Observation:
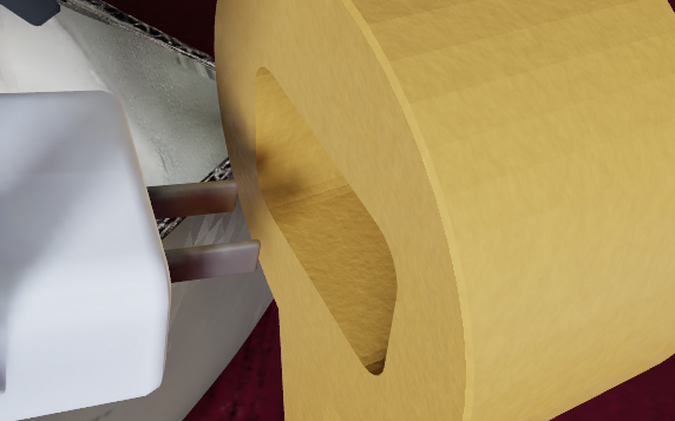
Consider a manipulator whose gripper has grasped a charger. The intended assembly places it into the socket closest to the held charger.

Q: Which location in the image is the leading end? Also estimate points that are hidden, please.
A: (247, 224)

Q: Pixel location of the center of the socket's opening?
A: (316, 220)

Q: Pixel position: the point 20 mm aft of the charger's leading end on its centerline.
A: (104, 239)

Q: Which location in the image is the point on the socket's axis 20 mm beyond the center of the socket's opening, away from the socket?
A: (187, 262)

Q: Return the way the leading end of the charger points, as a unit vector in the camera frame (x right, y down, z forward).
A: [0.88, -0.10, 0.47]

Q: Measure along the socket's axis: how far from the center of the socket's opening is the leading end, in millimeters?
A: 9.6 mm

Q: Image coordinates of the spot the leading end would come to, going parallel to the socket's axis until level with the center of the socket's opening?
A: (306, 205)

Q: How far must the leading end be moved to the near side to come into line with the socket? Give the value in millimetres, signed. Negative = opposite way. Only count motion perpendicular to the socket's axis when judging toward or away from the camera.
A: 2.6

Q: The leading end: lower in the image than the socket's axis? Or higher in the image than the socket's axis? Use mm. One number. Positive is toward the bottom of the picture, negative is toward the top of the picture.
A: -2.6

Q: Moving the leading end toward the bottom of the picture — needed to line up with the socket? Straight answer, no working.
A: yes

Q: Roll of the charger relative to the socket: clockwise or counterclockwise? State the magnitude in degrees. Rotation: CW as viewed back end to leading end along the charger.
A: 0°

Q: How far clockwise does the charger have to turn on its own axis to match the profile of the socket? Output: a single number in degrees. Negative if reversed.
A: 0

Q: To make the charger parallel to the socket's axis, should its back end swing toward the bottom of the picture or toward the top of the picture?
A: down

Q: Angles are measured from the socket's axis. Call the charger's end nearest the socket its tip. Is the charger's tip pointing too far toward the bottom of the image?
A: Yes
